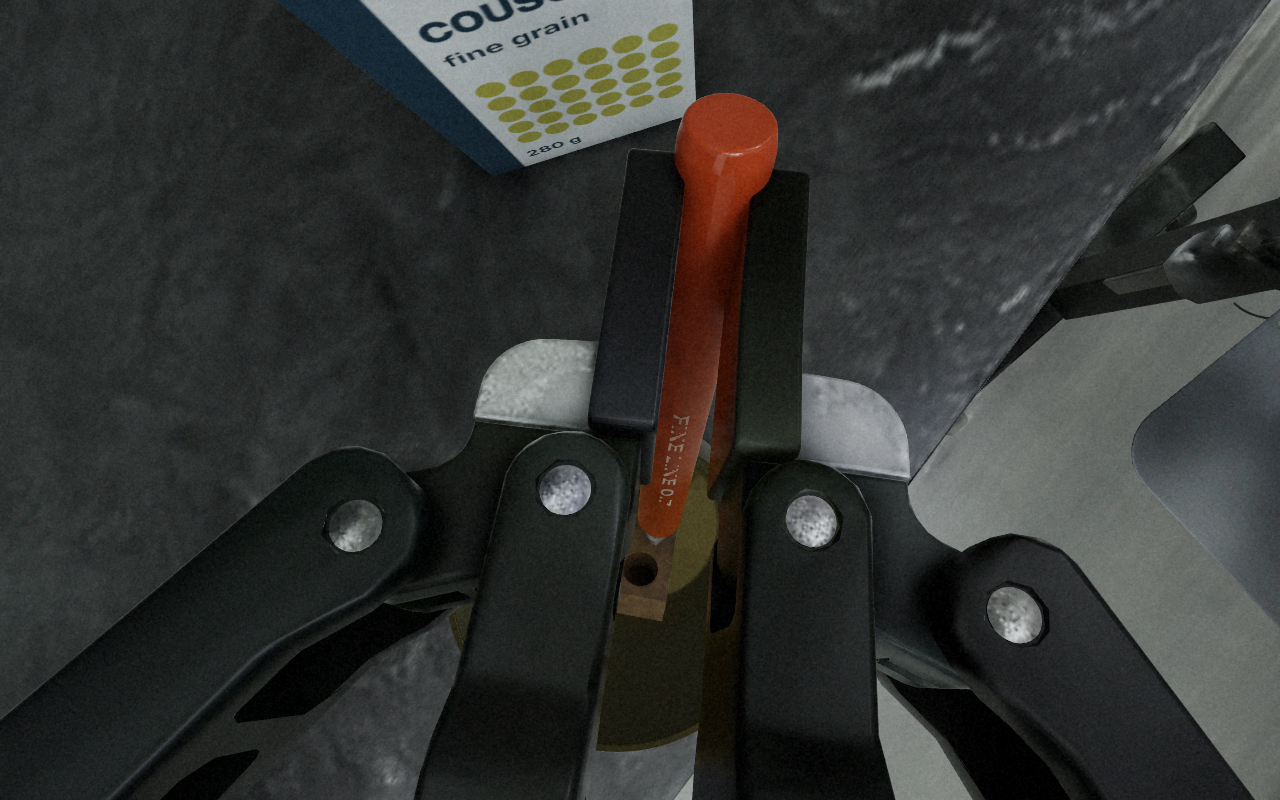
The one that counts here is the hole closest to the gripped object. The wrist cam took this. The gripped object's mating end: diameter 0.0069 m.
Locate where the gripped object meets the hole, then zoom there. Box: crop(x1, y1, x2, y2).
crop(580, 450, 730, 600)
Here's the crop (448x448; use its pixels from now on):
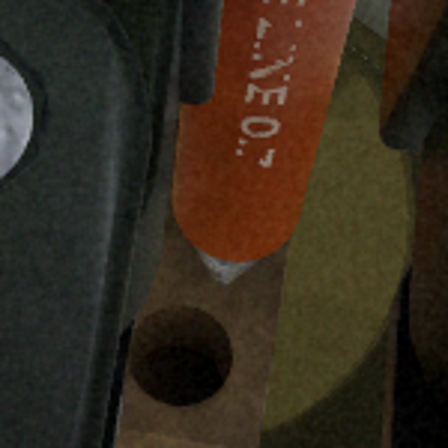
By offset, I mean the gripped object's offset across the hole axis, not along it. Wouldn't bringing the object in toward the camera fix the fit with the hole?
No
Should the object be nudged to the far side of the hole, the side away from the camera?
Yes
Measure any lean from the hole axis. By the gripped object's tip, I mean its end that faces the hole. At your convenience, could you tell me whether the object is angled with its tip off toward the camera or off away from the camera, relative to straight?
Away
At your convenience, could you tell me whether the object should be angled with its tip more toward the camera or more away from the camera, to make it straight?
Toward
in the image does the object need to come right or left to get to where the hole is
left
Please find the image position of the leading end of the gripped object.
(222,279)
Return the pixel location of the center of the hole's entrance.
(180,354)
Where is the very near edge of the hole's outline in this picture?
(172,405)
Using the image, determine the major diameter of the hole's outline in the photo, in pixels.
106 px
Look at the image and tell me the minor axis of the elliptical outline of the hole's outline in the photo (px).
100 px
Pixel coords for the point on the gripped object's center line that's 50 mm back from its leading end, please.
(257,78)
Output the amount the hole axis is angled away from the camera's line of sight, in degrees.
22°
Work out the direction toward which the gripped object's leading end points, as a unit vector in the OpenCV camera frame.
[-0.04, 0.51, 0.86]
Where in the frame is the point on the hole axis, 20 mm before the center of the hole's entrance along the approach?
(188,283)
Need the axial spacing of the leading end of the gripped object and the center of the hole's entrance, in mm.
27.1 mm
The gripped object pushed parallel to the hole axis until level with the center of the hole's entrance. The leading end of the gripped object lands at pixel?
(206,377)
